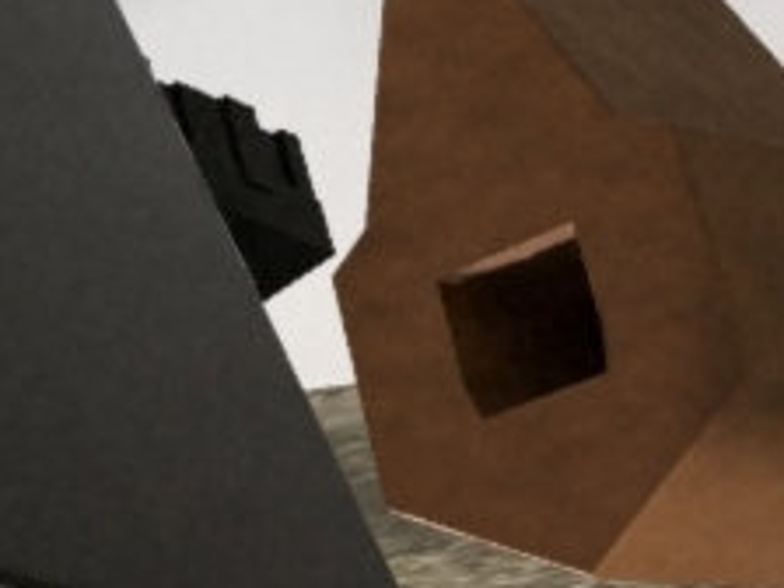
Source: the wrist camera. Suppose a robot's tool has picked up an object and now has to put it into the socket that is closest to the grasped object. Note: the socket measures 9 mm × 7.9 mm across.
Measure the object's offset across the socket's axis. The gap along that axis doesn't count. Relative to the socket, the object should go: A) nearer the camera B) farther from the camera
B
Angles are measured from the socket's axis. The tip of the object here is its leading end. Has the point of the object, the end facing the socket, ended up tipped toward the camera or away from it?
Toward the camera
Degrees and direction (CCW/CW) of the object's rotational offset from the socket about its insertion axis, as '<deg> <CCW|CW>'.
11 CCW
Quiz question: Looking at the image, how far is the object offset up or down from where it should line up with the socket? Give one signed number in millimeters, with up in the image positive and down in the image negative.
+2.5 mm
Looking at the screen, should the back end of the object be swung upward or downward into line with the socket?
downward
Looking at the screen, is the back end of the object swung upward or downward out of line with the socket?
upward
